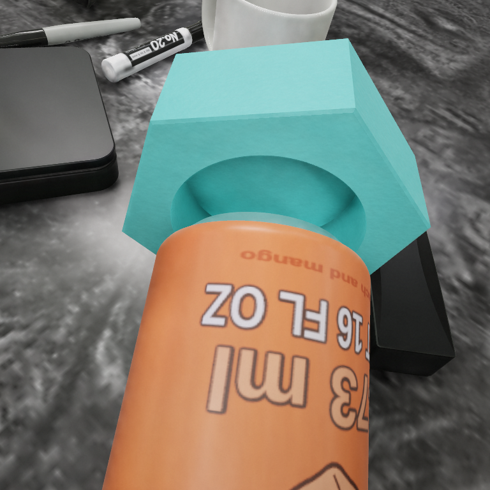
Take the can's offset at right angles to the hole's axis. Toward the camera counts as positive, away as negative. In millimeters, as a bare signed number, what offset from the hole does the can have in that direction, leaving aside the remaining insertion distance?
3.5

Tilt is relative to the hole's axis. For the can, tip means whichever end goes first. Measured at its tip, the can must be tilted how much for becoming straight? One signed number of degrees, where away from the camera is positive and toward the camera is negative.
+14°

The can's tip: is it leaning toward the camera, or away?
toward

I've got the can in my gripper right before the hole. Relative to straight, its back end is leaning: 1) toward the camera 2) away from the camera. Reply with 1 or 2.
2

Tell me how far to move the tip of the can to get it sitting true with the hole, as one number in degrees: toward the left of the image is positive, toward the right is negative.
2°
